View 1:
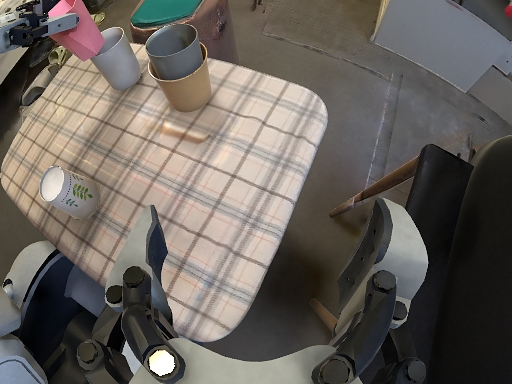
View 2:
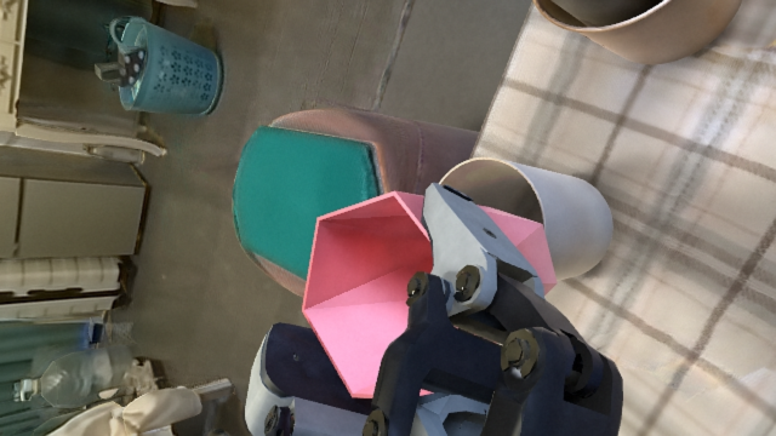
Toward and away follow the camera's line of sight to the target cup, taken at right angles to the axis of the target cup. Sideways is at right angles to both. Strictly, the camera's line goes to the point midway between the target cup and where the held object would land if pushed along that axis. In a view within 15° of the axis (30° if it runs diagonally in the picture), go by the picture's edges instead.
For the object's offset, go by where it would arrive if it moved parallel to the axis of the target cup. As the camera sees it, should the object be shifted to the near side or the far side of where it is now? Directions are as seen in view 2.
the far side
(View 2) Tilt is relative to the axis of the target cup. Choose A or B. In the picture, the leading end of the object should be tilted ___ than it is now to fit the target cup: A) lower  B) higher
A
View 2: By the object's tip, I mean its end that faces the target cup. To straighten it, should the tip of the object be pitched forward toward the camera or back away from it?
The tip should be pitched forward toward the camera.
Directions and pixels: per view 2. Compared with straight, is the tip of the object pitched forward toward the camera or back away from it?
The tip is pitched back away from the camera.
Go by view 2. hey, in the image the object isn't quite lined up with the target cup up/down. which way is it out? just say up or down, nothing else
down
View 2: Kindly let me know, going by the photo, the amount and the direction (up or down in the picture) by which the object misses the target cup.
Down, 18.0 mm
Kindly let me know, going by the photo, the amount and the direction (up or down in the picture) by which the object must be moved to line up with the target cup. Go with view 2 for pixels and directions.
Up, 18.0 mm
